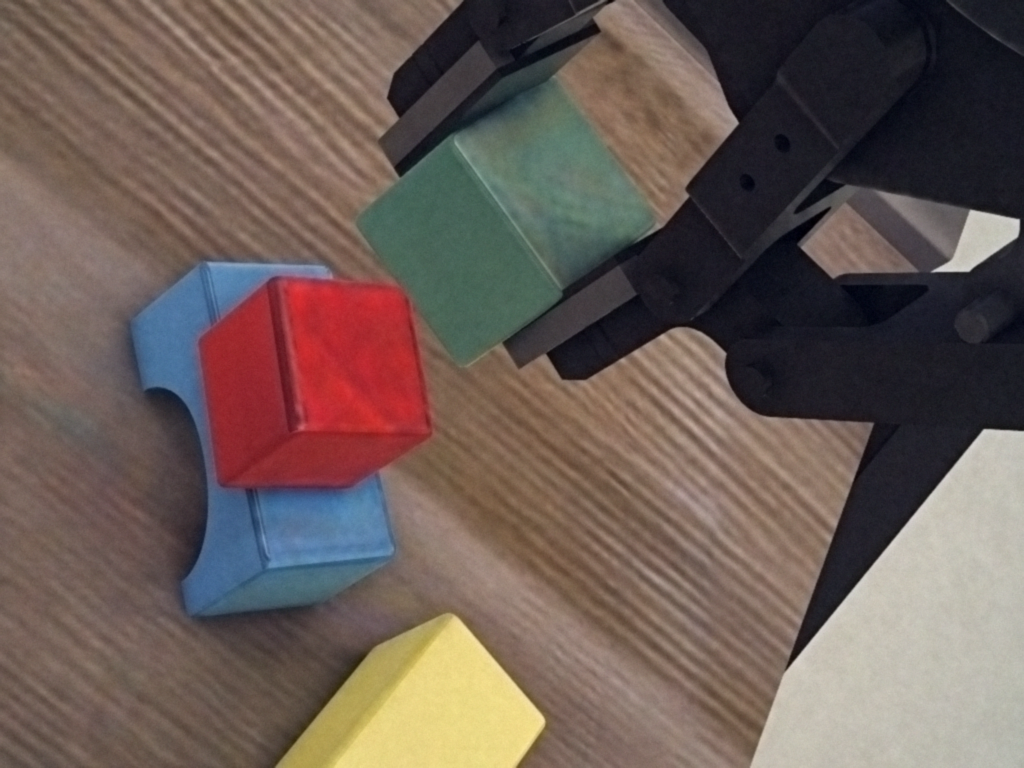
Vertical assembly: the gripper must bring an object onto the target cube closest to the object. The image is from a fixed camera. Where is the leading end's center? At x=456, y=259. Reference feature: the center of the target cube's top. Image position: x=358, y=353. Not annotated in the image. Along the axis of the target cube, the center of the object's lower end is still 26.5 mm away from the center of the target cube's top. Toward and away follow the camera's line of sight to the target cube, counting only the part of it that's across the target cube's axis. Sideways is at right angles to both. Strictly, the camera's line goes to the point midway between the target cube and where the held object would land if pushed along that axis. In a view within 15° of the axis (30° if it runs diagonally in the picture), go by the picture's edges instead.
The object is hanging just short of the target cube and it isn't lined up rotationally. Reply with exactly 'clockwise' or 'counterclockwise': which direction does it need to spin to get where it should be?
clockwise
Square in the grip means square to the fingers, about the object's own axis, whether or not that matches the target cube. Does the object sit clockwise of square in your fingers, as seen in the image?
No
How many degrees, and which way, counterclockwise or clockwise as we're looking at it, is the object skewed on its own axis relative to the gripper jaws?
6 degrees counterclockwise
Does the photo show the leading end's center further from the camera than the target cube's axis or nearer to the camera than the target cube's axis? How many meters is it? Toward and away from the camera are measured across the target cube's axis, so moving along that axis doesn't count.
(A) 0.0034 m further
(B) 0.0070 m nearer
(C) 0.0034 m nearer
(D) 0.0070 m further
D
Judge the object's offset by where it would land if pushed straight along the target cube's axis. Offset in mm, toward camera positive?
-7.0 mm
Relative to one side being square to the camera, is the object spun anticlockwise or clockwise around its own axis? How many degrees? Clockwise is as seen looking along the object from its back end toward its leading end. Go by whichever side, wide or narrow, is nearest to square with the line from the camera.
2° clockwise
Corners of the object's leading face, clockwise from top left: x=347, y=220, x=453, y=152, x=558, y=297, x=458, y=373
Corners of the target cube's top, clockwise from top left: x=276, y=269, x=411, y=283, x=439, y=436, x=301, y=429
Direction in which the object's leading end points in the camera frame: [-0.58, 0.38, 0.72]
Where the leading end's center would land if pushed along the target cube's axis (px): x=372, y=320
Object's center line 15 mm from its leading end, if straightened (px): x=508, y=222
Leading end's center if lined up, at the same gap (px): x=443, y=294
